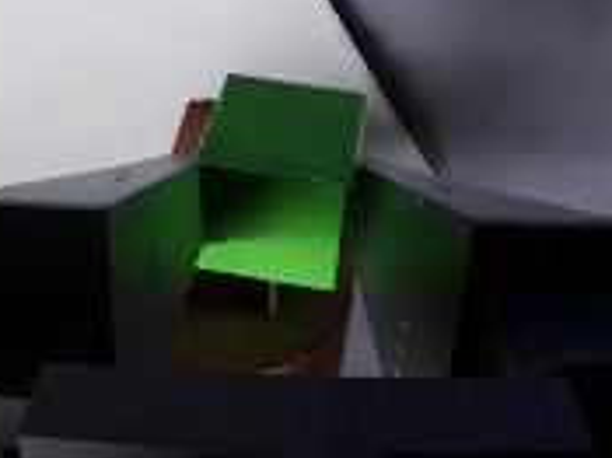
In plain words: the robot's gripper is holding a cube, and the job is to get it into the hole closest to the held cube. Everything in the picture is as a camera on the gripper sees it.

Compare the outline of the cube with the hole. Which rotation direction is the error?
Clockwise
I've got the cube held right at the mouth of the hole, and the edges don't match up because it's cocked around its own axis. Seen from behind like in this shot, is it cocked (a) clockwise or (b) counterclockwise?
a
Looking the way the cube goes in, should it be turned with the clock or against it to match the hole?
Against it
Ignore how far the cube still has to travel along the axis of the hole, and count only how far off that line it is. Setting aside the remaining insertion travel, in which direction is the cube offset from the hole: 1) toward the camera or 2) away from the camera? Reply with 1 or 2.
1
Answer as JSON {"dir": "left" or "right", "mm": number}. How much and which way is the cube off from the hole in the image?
{"dir": "right", "mm": 15}
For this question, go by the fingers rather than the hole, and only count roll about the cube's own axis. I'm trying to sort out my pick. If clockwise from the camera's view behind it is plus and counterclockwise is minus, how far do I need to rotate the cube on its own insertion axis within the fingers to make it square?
-9.9°
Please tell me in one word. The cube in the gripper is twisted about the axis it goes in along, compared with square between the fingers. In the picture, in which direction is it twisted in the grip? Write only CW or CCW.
CW
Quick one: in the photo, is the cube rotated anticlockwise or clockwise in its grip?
It's rotated clockwise in its grip.
